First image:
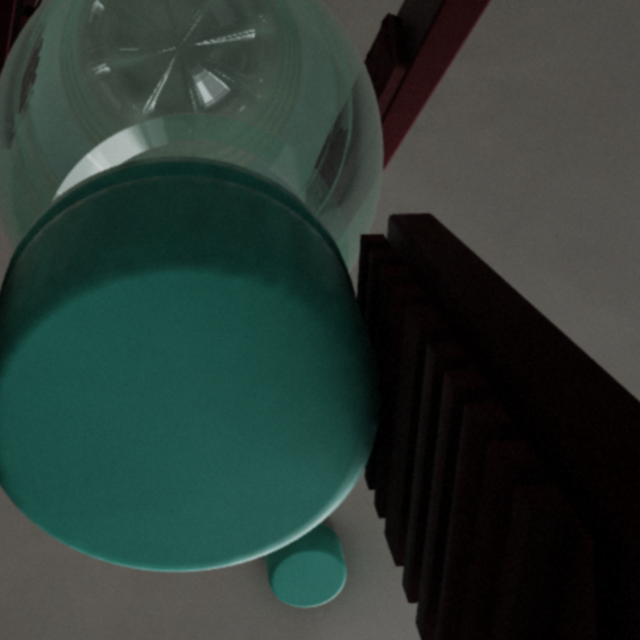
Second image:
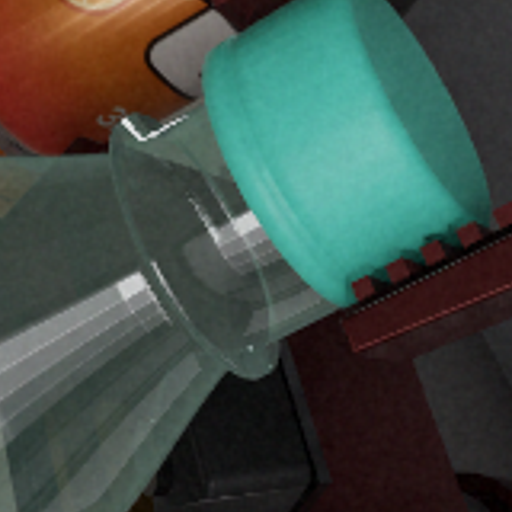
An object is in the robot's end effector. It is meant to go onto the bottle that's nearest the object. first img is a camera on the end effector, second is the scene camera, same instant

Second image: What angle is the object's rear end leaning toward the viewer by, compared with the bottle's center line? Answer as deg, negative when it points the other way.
5
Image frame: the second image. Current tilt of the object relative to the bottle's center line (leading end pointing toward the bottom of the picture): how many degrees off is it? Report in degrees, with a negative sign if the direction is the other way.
1
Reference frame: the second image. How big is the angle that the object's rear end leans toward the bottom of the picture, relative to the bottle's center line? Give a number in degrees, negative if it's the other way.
-1
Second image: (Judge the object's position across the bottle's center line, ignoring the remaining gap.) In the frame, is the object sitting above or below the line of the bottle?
Above
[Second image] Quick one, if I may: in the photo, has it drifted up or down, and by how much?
Up, 1.8 mm
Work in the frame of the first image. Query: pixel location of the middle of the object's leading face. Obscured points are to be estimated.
(178, 324)
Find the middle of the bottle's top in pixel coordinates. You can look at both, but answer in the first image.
(195, 273)
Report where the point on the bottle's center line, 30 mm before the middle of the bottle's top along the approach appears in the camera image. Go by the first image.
(204, 415)
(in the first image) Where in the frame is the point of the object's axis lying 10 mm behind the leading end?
(180, 383)
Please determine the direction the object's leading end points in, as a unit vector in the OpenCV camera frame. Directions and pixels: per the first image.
[-0.06, -0.52, 0.86]
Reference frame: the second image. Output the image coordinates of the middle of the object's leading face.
(292, 177)
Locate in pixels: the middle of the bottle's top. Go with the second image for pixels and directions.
(206, 241)
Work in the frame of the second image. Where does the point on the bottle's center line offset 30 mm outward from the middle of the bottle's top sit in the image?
(438, 116)
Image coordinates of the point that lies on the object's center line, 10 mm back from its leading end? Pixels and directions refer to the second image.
(367, 133)
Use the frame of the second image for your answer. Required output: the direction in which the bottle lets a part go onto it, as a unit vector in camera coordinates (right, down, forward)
[-0.86, 0.43, 0.29]
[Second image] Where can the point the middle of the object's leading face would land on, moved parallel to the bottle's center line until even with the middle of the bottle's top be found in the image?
(199, 227)
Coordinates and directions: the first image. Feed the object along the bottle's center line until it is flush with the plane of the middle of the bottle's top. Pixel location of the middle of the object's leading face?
(178, 276)
